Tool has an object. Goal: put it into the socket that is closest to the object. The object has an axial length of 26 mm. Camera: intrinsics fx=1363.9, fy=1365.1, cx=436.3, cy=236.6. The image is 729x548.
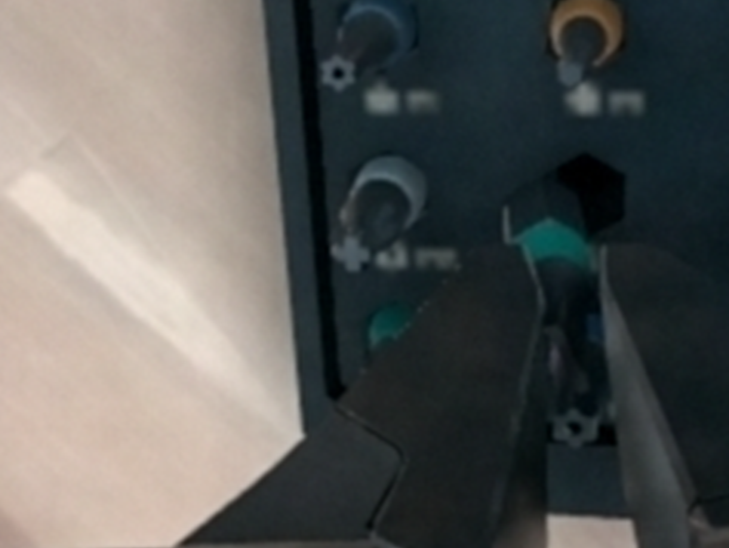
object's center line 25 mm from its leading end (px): (567, 354)
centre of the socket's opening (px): (584, 195)
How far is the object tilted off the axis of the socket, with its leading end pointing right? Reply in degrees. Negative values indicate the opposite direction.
-11
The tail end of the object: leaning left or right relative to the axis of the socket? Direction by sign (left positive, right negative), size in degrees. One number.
-11
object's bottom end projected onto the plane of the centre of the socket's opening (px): (541, 205)
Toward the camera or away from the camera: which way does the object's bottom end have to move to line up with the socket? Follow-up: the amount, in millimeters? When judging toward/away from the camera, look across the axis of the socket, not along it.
toward, 2 mm
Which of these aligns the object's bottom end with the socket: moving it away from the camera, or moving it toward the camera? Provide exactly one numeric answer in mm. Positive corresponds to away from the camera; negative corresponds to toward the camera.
-2
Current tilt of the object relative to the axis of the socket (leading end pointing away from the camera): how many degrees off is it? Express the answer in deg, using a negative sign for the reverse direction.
-1
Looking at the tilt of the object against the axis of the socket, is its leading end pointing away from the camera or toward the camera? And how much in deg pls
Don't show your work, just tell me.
toward, 1°
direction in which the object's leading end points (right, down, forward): [-0.01, -0.43, 0.90]
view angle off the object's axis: 25°
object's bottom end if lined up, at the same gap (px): (583, 200)
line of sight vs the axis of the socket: 20°
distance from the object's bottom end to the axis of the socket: 4 mm
